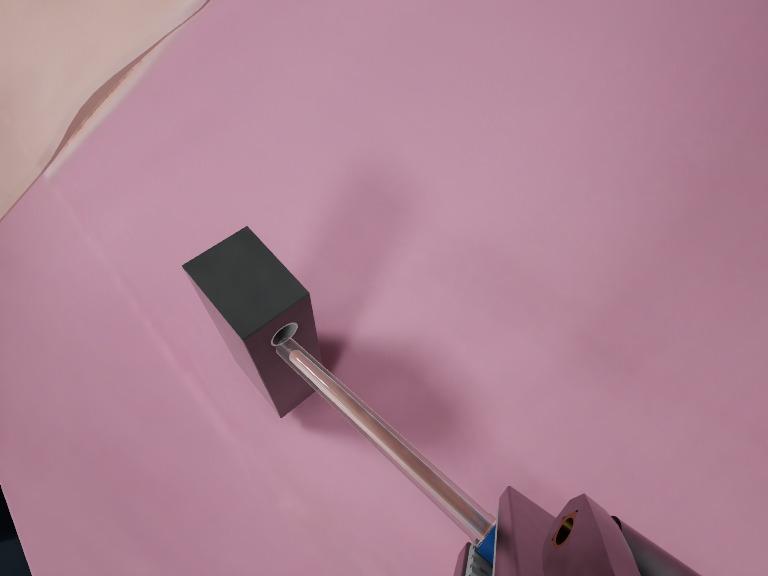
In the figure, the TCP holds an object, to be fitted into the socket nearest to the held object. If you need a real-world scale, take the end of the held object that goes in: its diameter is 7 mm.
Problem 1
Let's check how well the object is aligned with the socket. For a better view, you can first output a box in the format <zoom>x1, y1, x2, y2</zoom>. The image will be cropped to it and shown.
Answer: <zoom>240, 280, 370, 410</zoom>
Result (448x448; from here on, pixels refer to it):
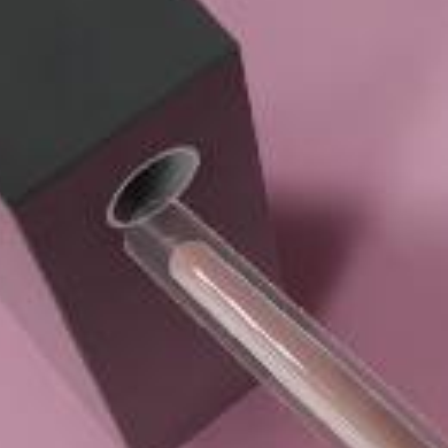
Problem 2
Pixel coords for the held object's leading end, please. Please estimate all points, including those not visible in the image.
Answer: (147,222)
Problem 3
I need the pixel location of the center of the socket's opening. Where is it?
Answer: (153,187)
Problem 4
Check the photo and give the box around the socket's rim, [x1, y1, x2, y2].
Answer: [112, 151, 193, 223]
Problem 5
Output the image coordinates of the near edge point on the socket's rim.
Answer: (140,171)
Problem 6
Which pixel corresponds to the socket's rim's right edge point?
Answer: (191,155)
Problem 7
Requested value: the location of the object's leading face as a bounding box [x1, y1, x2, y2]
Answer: [119, 192, 175, 251]
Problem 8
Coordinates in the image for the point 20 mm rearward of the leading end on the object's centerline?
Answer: (286,349)
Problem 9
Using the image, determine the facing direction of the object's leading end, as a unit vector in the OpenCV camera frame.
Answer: [-0.72, -0.53, 0.45]
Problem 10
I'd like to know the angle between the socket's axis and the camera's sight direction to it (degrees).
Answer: 65
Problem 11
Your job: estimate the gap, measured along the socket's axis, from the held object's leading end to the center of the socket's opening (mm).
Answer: 5
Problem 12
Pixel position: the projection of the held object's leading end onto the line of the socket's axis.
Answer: (185,224)
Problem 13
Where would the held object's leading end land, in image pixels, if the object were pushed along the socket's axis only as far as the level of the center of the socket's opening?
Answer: (115,184)
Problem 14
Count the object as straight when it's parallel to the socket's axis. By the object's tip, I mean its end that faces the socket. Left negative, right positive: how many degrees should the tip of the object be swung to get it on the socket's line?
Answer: 6°
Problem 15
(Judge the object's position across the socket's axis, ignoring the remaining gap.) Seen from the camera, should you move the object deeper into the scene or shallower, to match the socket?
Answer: Deeper
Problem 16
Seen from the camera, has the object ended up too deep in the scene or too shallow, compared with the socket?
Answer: Too shallow
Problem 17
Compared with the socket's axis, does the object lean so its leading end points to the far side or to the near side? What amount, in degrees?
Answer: 8° to the far side
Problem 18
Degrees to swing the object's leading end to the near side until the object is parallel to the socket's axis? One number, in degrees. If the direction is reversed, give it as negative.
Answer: 8
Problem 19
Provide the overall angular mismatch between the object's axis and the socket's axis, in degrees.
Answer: 10
